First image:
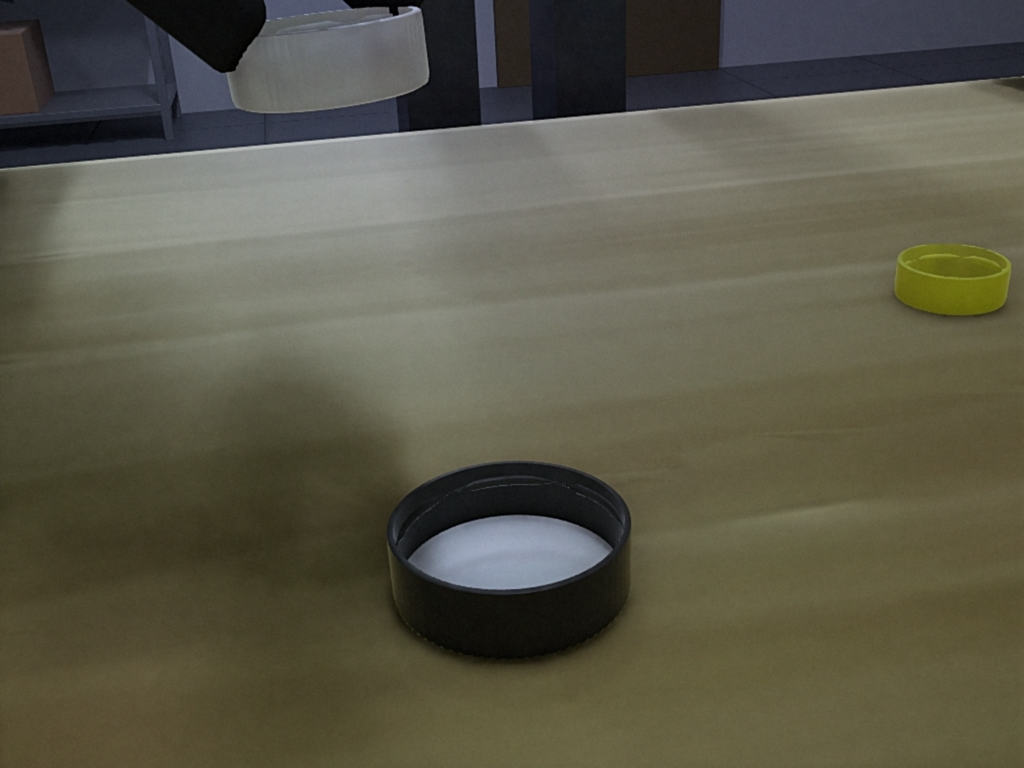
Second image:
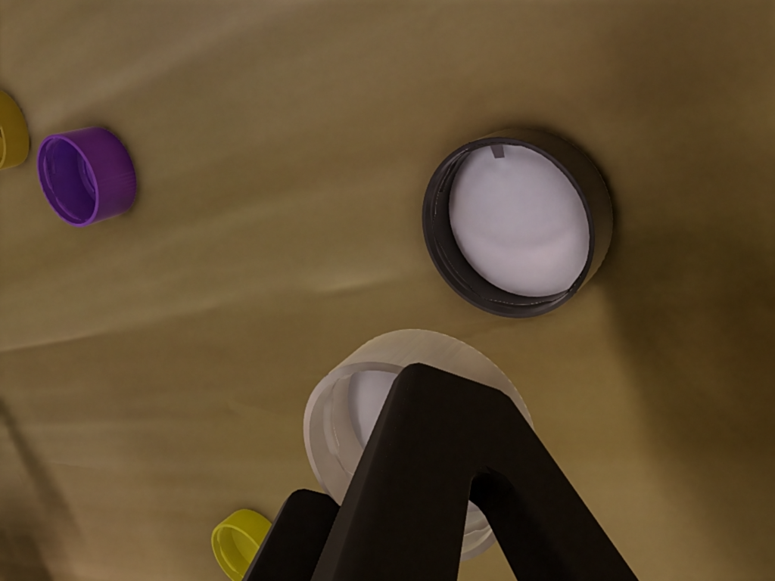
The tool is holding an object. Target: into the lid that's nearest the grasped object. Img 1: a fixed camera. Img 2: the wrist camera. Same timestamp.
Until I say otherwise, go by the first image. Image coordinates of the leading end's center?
[332, 94]

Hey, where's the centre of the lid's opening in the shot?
[508, 520]

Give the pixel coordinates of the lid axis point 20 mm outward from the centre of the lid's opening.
[503, 420]

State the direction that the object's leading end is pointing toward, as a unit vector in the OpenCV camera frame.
[0.10, 0.91, 0.40]

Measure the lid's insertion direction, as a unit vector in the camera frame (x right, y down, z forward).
[0.05, 0.90, 0.43]

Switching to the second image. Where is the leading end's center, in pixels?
[436, 423]

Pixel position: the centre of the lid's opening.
[502, 231]

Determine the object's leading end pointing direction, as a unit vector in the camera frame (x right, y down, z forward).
[0.48, -0.38, 0.79]

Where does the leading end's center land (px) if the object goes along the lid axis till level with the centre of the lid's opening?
[605, 260]

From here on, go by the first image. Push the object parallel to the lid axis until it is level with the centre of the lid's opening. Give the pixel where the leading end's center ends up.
[379, 506]

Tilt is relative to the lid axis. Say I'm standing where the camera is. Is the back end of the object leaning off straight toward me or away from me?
Away

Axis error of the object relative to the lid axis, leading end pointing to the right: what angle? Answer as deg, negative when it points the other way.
3

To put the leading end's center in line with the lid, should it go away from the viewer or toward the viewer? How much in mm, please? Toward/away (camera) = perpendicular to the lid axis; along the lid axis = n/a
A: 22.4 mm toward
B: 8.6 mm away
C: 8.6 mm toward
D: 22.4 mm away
C

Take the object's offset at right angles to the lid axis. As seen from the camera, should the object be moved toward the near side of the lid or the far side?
near

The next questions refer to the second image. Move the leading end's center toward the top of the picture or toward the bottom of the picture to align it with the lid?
Up

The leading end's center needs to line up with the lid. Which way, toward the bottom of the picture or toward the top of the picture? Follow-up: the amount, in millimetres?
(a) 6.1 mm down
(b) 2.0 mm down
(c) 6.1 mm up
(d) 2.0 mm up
d
